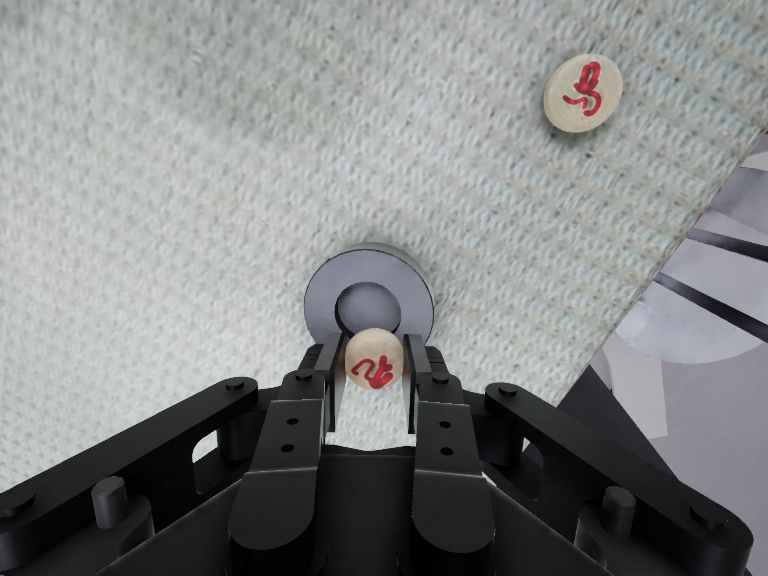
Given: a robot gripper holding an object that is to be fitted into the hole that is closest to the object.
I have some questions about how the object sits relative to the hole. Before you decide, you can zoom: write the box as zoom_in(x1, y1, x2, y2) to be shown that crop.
zoom_in(270, 200, 500, 430)
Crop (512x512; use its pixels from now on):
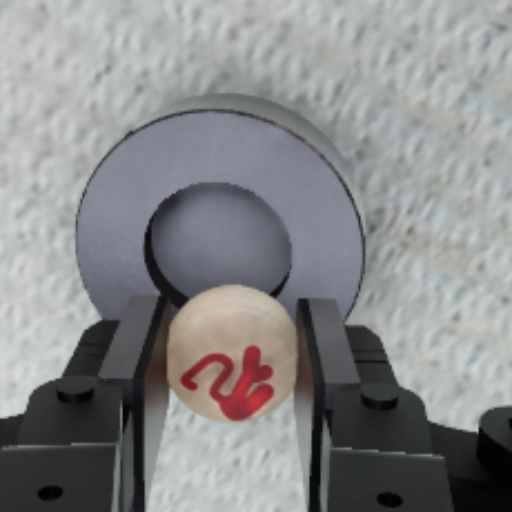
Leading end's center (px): (233, 339)
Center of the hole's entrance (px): (217, 253)
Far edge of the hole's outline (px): (195, 317)
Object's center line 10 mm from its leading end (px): (231, 367)
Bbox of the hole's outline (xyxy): [143, 182, 291, 321]
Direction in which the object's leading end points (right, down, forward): [0.00, -0.33, 0.94]
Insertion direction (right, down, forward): [0.12, -0.31, 0.94]
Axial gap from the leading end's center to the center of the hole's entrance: 7.4 mm
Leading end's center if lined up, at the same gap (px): (210, 268)
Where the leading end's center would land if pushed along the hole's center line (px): (238, 322)
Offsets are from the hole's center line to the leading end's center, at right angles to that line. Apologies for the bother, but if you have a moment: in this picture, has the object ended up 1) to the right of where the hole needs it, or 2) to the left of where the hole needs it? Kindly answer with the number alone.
1
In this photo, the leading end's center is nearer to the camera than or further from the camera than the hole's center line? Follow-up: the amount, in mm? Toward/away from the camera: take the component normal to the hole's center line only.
12.4 mm further
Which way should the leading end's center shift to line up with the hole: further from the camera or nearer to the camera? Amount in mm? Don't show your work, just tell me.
12.4 mm nearer
